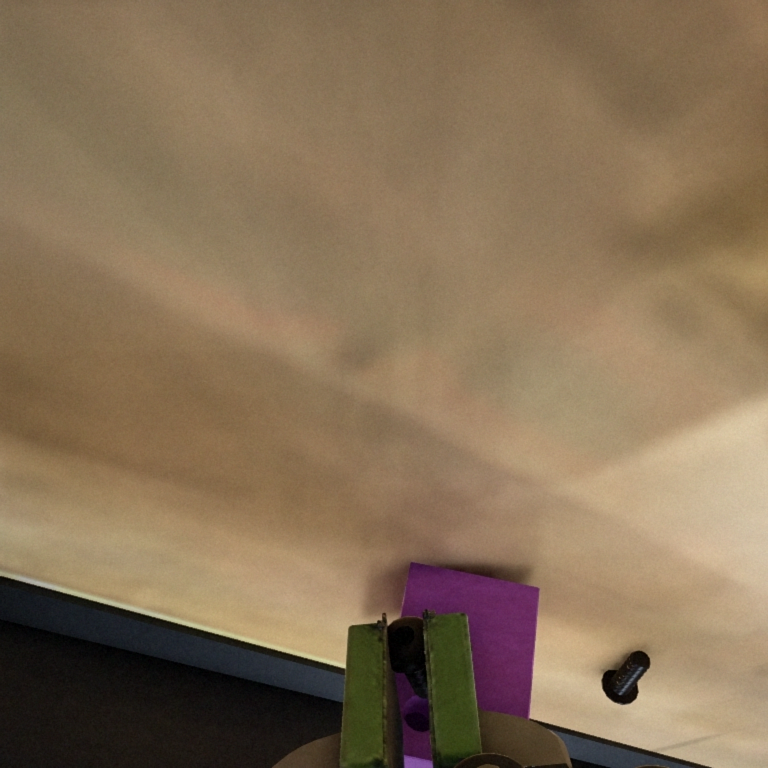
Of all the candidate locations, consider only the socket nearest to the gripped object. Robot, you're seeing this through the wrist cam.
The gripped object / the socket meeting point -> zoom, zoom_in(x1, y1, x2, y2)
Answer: zoom_in(360, 590, 520, 750)
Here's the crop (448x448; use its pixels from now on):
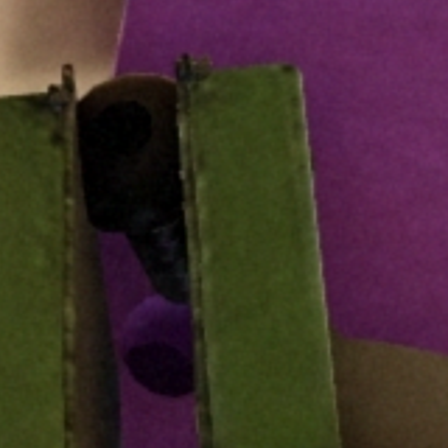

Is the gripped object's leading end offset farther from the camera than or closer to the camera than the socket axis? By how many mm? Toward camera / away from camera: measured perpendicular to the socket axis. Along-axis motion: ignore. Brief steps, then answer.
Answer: Leading end at (192, 269), socket at (171, 344)
Gap along the axis ≈ 8.8 mm
Pushed straight in, it lands at (179, 310)
Its miss has a component of 34.9 px farther from the camera
Scale that way ≈ 14.17 px/mm
Offset = 34.9 / 14.17 = 2.5 mm
Final answer: farther, 2.5 mm

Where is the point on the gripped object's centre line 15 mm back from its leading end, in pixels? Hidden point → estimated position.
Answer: (139, 162)

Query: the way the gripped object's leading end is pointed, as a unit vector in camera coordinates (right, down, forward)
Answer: [0.26, 0.69, 0.67]

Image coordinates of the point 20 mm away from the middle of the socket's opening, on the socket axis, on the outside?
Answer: (202, 249)
